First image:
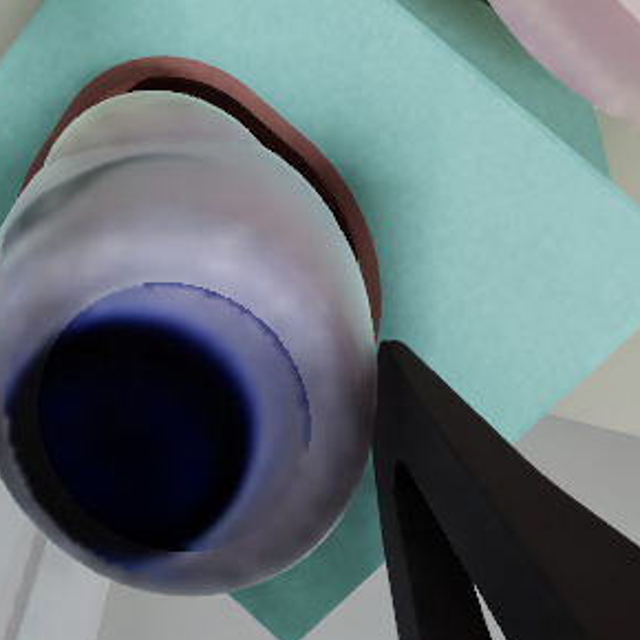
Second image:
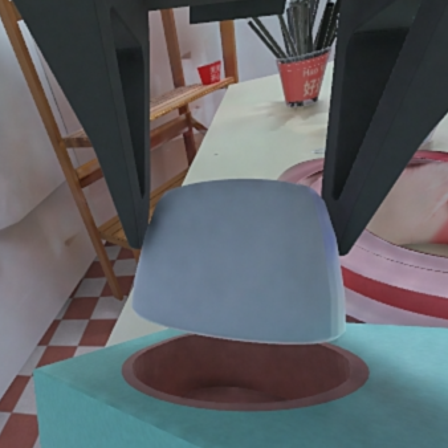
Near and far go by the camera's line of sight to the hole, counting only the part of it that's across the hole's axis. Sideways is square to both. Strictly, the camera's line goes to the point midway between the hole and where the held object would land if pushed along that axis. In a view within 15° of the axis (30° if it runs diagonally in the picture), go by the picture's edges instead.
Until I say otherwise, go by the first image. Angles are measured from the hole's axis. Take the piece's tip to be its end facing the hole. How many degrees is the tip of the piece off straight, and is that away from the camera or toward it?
5°, away from the camera
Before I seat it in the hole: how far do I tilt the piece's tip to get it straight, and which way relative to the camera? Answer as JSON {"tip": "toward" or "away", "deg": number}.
{"tip": "toward", "deg": 5}
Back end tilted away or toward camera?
toward
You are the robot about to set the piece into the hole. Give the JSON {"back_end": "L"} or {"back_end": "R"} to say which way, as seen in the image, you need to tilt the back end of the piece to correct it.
{"back_end": "L"}
